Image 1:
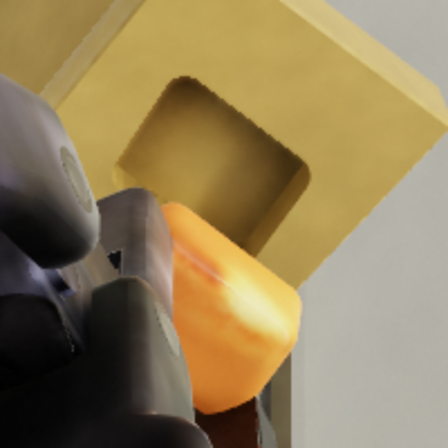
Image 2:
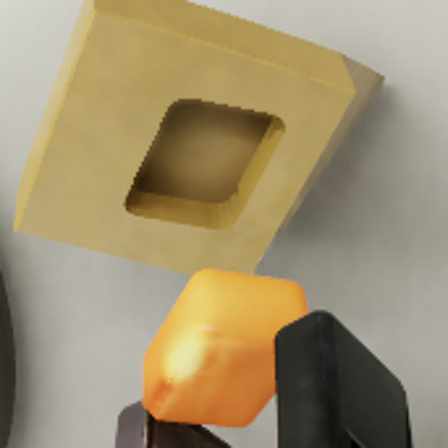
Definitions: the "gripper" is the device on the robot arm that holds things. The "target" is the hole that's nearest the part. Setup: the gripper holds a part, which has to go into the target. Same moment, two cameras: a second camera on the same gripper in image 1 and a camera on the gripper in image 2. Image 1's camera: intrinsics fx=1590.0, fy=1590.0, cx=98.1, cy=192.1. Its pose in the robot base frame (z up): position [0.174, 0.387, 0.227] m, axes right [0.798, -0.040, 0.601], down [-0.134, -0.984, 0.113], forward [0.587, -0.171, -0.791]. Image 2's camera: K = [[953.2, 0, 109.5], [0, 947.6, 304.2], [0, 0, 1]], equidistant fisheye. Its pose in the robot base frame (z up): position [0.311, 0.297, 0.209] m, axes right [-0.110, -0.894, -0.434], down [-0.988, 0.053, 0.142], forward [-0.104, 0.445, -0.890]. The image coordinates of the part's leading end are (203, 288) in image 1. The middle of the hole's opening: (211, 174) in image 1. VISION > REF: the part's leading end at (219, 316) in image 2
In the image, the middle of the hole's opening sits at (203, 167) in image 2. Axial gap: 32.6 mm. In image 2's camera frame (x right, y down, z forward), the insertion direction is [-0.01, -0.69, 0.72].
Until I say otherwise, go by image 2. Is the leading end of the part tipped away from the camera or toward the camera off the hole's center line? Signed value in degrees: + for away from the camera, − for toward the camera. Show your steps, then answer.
Leading end at (219, 316)
10 mm back along its center line: (225, 373)
If it were straight, that would be at (226, 369)
The difference has a component of 4.1 px away from the camera
At about 5.05 px/mm, that's 4.1 / 5.05 = 0.8 mm
Its rear end leans asin(0.8 / 10) = 5° that way, so its leading end points toward the camera
=> -5
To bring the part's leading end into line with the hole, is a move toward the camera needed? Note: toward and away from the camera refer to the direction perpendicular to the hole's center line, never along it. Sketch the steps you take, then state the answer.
Image 2: leading end at (219, 316), hole at (203, 167)
Image 1: leading end at (203, 288), hole at (211, 174)
Let g be the gap along the axis, d the offset away from image 2's camera, and s the offset to the right in image 2
s ≈ -0.6 mm
In image 2 it looks 20.8 mm out along the axis: 0.58 g + 0.81 d = 20.8
In image 1 it looks -2.0 mm across the axis (right is positive): -0.97 d - 0.25 s = -2.0
Solving: g = 32.8 mm, d = 2.2 mm
=> yes
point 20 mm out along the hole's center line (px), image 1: (217, 244)
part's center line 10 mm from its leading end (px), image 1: (199, 330)
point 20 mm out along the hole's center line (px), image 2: (214, 245)
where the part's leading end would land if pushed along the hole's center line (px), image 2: (201, 178)
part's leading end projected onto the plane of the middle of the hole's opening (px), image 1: (196, 168)
